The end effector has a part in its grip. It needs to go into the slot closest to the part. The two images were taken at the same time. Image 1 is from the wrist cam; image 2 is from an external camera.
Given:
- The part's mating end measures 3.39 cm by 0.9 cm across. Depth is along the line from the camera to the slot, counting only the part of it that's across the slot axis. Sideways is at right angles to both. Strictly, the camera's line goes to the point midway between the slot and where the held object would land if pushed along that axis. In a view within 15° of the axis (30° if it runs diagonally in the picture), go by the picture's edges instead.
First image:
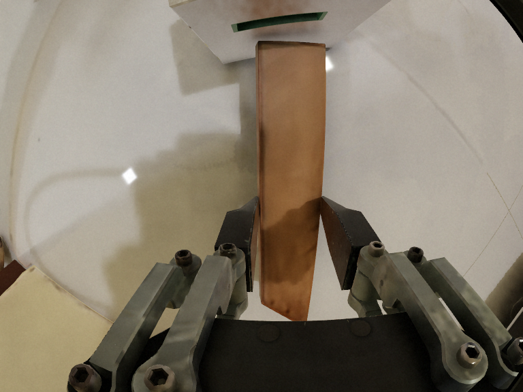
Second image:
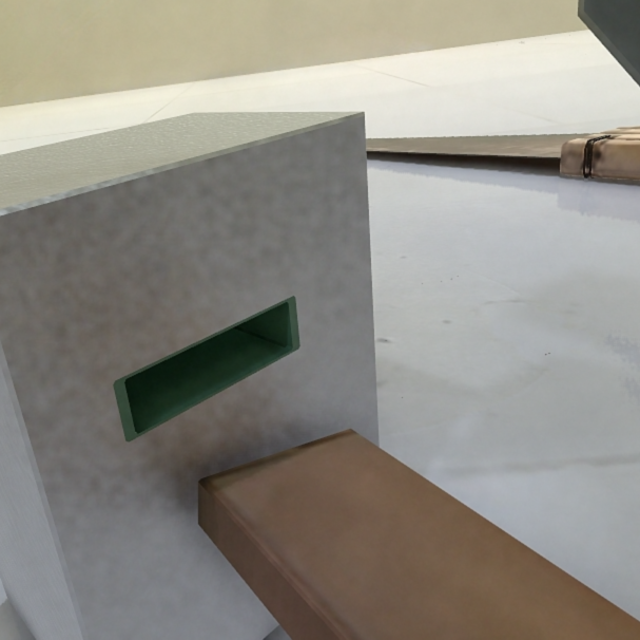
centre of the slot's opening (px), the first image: [279, 20]
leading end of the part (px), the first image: [290, 42]
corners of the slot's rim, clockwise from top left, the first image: [235, 24], [323, 12], [318, 20], [238, 31]
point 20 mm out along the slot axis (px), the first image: [289, 65]
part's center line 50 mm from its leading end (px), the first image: [291, 139]
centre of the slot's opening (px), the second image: [217, 363]
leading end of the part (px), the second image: [277, 470]
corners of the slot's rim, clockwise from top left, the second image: [123, 380], [288, 301], [293, 349], [135, 435]
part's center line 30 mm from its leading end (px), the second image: [395, 574]
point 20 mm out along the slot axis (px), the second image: [305, 403]
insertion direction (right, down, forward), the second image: [-0.64, -0.22, 0.74]
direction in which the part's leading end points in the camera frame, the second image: [-0.50, -0.27, 0.82]
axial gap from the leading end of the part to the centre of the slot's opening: 4 mm
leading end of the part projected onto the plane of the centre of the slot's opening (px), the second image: [260, 461]
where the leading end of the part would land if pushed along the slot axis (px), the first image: [289, 34]

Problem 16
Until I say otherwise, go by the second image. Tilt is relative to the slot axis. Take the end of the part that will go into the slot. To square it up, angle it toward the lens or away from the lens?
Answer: Toward the lens

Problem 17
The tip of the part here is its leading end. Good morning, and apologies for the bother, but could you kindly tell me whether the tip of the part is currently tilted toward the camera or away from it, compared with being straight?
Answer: Away

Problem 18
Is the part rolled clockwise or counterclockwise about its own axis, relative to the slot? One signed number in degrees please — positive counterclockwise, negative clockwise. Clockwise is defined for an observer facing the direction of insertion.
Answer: -9

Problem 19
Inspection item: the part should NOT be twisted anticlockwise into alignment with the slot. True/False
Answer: False

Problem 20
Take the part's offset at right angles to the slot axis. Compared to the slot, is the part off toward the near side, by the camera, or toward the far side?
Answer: Toward the far side, 22 mm.

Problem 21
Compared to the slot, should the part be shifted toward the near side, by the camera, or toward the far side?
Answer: Toward the near side, 22 mm.

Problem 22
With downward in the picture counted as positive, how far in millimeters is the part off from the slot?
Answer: +12 mm

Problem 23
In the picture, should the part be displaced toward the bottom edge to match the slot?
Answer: No

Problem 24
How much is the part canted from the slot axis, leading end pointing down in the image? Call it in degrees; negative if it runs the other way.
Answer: -7

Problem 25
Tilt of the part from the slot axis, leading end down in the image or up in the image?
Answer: up
